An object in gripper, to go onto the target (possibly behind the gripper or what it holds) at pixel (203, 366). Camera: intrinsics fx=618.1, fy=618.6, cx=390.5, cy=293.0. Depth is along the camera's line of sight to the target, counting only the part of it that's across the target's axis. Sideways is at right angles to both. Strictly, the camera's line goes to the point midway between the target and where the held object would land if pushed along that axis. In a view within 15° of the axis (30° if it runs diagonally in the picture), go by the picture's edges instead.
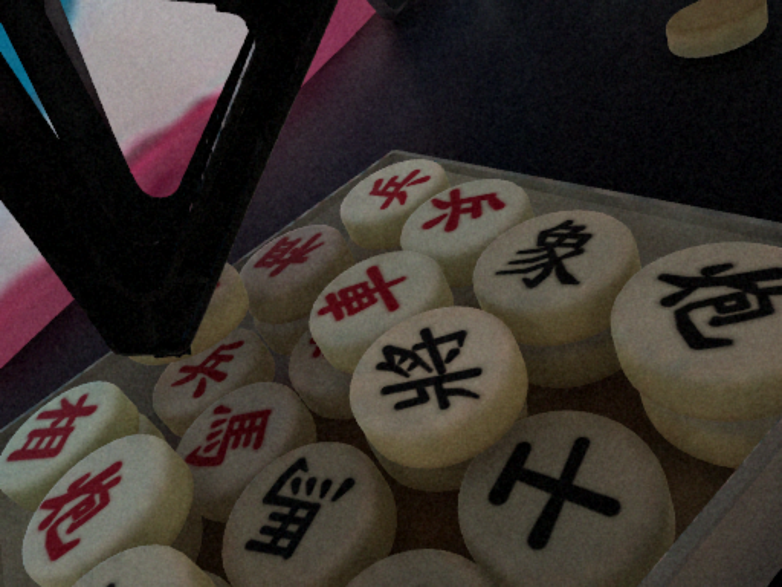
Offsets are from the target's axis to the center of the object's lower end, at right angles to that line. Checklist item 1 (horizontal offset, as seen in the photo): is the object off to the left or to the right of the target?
Right

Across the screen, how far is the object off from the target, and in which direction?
3.0 mm to the right

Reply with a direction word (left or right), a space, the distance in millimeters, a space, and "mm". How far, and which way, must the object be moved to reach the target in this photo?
left 3.0 mm

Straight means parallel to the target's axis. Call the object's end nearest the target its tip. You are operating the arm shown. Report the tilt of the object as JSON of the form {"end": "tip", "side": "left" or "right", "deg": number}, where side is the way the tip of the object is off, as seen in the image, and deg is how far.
{"end": "tip", "side": "left", "deg": 8.8}

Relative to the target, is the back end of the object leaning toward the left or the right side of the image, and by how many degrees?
Toward the right side, 8.8 degrees

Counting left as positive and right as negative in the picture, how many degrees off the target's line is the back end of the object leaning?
-8.8°
